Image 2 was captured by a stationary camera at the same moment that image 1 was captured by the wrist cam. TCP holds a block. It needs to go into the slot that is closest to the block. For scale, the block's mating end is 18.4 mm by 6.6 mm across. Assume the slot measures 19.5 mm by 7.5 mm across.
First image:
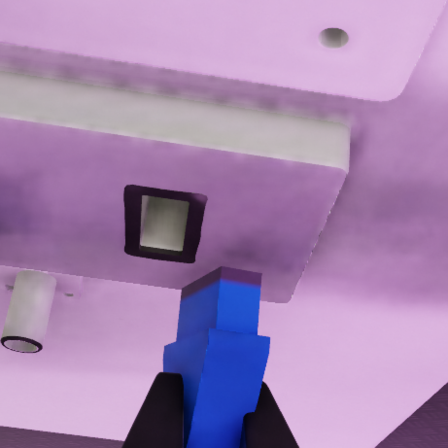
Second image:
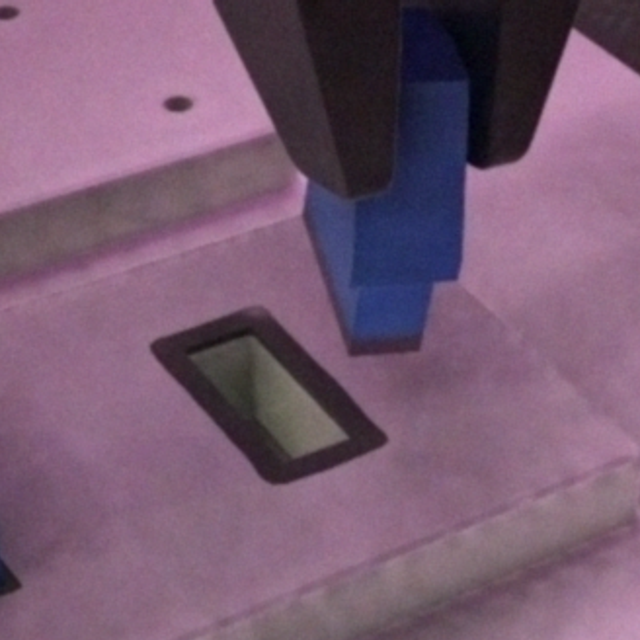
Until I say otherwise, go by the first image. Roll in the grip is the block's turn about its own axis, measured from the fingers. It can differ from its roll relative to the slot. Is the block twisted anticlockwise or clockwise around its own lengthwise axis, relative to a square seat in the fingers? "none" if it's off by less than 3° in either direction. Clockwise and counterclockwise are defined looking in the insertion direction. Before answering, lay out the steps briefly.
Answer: Across its leading end, its midline runs from (200, 277) to (238, 284)
Square in the fingers, that would run from (199, 278) to (240, 283)
So it's rolled about 14° clockwise
Answer: Clockwise
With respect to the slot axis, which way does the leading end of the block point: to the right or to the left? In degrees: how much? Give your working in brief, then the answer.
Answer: Leading end at (219, 281)
20 mm back along its center line: (208, 410)
If it were straight, that would be at (204, 405)
The difference has a component of 4.9 px to the right
At about 6.76 px/mm, that's 4.9 / 6.76 = 0.7 mm
Its back end leans asin(0.7 / 20) = 2° that way, so its leading end points to the left
Answer: Left, 2°
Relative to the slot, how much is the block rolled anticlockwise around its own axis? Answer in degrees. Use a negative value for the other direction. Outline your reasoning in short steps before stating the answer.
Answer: Across its leading end, its midline runs from (200, 277) to (238, 284)
Matched to the slot, that would run from (198, 279) to (240, 283)
So it's rolled about 16° clockwise
Answer: -16
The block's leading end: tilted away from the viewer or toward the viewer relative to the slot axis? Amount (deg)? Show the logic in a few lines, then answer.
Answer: If it were straight, the block would be seen about 66° from end-on
It's seen about 77° from end-on
Its back end leans 77 - 66 = 11° away from the viewer, so its leading end points toward the viewer
Answer: Toward, 11°
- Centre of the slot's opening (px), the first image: (162, 227)
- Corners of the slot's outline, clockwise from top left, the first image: (140, 194), (190, 201), (182, 256), (138, 250)
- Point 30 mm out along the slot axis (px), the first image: (133, 409)
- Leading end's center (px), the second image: (359, 282)
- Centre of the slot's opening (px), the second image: (266, 391)
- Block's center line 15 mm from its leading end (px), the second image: (382, 151)
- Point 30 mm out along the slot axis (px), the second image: (254, 96)
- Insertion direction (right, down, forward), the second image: [-0.02, 0.74, 0.68]
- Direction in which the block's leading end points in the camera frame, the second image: [-0.15, 0.63, 0.76]
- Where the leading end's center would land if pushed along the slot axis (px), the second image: (359, 355)
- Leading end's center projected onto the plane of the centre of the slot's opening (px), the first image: (225, 235)
